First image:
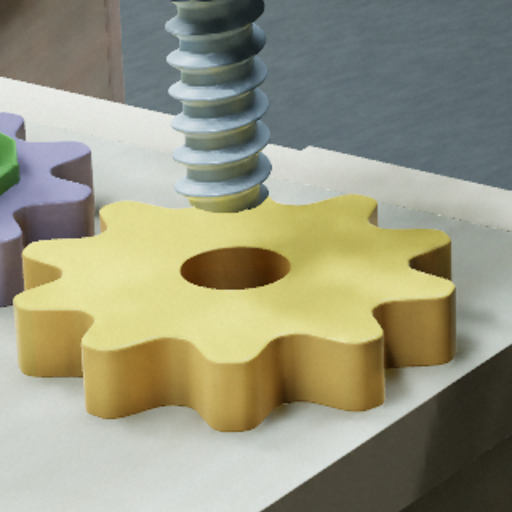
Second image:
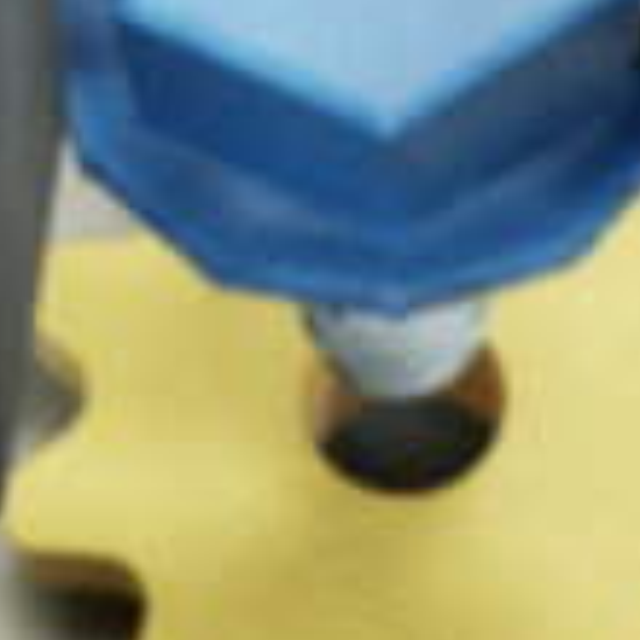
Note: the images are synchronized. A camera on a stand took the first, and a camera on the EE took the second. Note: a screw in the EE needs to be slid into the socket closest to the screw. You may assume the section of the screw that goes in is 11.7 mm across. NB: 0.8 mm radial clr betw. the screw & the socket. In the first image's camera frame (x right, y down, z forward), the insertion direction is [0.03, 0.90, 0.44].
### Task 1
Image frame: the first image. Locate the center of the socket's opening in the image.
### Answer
(235, 267)
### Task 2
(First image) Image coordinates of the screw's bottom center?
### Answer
(223, 198)
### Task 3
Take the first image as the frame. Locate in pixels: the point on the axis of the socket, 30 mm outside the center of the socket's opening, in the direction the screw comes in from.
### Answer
(224, 30)
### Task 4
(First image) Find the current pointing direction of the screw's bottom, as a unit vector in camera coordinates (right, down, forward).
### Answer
[0.03, 0.89, 0.45]
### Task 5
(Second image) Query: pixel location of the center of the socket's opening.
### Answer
(403, 396)
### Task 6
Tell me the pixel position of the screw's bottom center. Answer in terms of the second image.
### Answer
(401, 321)
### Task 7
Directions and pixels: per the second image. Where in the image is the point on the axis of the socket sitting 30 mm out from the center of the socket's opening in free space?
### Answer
(397, 227)
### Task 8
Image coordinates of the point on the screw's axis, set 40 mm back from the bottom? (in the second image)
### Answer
(388, 44)
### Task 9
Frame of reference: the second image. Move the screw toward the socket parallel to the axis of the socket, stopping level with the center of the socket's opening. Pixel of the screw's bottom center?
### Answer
(402, 371)
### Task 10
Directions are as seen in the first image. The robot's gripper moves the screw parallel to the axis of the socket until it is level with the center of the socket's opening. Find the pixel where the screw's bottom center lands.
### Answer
(227, 272)
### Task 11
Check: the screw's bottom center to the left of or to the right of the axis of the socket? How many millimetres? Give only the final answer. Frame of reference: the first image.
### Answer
Left, 1 mm
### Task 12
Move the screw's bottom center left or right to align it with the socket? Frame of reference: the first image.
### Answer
Right
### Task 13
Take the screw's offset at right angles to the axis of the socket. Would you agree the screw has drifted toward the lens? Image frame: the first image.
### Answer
Yes
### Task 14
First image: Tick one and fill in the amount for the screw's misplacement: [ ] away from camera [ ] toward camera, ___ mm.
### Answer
Toward camera, 1 mm
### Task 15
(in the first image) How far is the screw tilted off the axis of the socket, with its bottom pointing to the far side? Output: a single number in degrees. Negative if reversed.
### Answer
1
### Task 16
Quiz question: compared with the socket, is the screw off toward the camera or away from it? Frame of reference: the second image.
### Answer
Away from it
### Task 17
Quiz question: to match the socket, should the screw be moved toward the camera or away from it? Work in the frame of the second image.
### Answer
Toward it
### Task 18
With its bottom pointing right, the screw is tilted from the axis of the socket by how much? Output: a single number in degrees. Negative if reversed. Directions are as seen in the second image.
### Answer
0
